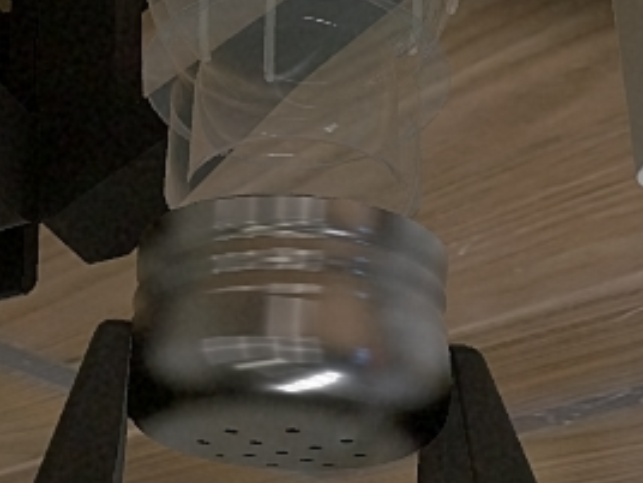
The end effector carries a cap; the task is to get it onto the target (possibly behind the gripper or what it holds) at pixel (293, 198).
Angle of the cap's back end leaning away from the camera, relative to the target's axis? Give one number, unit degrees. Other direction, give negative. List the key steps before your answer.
If it were straight, the cap would be seen about 63° from end-on
It's seen about 69° from end-on
Its back end leans 69 - 63 = 6° away from the camera, so its leading end points toward the camera
Answer: +6

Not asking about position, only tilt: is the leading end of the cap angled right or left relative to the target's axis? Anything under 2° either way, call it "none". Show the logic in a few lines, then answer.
Leading end at (292, 256)
20 mm back along its center line: (282, 439)
If it were straight, that would be at (288, 434)
The difference has a component of 5.1 px left
At about 9.91 px/mm, that's 5.1 / 9.91 = 0.5 mm
Its back end leans asin(0.5 / 20) = 1° that way, so its leading end points right
Answer: none

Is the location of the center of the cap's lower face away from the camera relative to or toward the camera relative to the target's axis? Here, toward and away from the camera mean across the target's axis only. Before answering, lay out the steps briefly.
Leading end at (292, 256), target at (293, 198)
Gap along the axis ≈ 10.4 mm
Pushed straight on, it lands at (294, 173)
Its miss has a component of 24.3 px toward the camera
Scale that way ≈ 4.43 px/mm
Offset = 24.3 / 4.43 = 5.5 mm
Answer: toward

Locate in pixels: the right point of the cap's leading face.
(447, 264)

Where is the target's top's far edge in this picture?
(292, 257)

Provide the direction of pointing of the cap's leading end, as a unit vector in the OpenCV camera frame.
[0.06, -0.92, 0.39]

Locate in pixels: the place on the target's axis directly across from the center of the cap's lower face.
(291, 279)
